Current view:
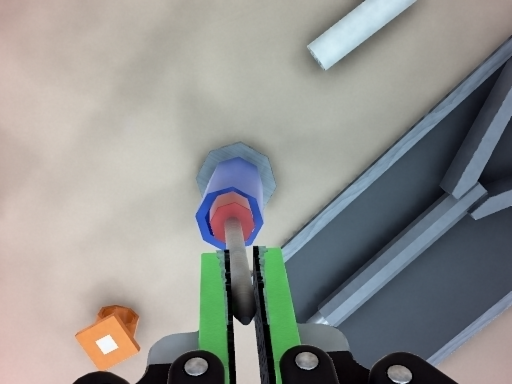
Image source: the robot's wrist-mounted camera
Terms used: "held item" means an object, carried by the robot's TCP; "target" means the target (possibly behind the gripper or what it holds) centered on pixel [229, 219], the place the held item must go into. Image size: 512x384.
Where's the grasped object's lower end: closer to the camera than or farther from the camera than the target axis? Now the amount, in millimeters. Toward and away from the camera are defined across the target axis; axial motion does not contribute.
5 mm closer

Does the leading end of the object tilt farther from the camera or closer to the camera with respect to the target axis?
farther

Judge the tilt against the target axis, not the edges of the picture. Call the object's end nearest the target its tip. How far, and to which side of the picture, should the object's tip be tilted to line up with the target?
5° to the right

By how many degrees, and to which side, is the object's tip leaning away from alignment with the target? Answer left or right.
5 degrees, left
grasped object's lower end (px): (230, 211)
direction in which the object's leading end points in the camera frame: [-0.08, -0.22, 0.97]
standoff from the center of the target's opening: 4 mm
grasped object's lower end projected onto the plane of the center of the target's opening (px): (231, 209)
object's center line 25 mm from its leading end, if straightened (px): (227, 228)
